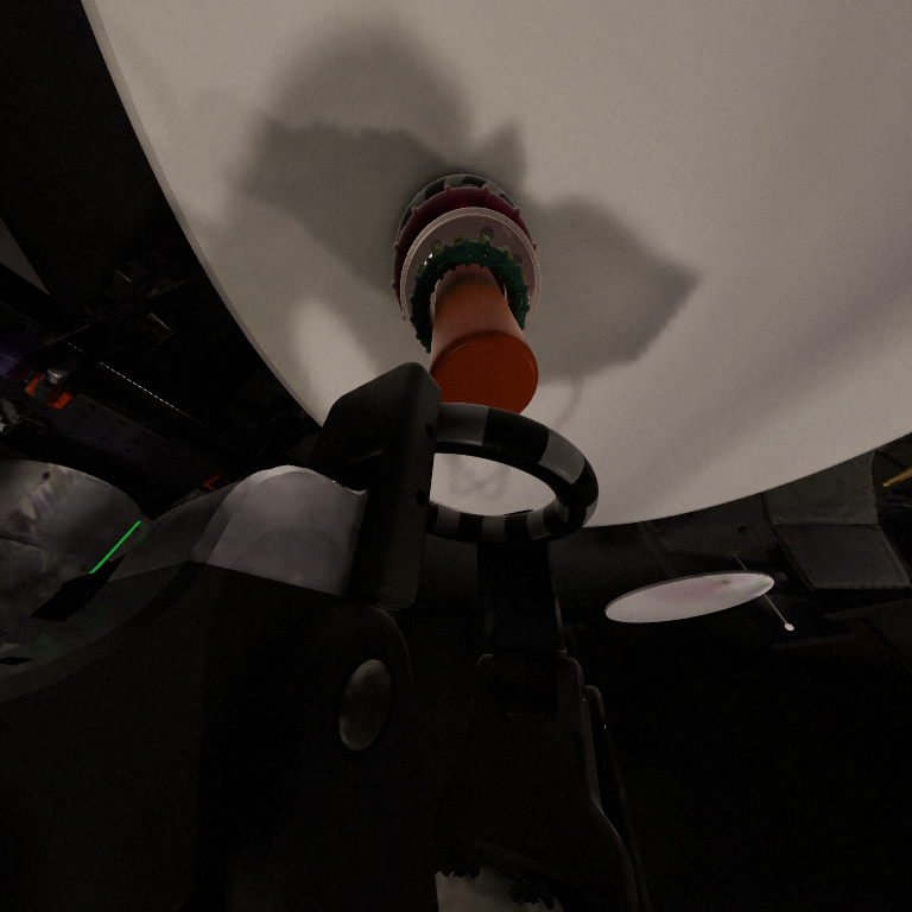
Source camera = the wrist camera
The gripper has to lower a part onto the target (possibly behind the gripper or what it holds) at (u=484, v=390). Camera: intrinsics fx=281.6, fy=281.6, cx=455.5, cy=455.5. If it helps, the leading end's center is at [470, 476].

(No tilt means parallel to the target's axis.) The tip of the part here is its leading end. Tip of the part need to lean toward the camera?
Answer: No
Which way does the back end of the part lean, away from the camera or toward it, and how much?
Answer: Away from the camera, 8 degrees.
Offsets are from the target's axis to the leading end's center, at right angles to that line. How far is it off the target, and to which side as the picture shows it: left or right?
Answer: 7.7 mm to the left
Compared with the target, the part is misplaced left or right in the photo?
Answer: Left
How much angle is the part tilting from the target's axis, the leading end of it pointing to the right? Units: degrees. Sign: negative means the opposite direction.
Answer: 14
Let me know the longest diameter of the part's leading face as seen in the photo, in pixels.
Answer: 229
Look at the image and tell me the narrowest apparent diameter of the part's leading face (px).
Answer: 119
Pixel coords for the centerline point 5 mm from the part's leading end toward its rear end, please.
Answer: [467, 493]
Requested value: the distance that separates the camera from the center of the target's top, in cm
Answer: 10.5 cm
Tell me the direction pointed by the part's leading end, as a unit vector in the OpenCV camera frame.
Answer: [0.18, -0.82, 0.55]
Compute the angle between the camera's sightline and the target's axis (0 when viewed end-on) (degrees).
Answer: 33
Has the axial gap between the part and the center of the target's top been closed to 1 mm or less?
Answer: No
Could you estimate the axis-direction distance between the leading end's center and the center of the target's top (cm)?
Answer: 3.99
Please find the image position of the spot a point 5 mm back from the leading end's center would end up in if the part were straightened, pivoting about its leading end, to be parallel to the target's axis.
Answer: [471, 492]
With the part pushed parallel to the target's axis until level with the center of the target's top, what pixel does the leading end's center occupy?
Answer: [462, 392]
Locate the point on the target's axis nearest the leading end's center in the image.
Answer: [499, 473]
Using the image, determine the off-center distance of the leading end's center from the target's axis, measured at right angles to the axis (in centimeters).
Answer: 0.77
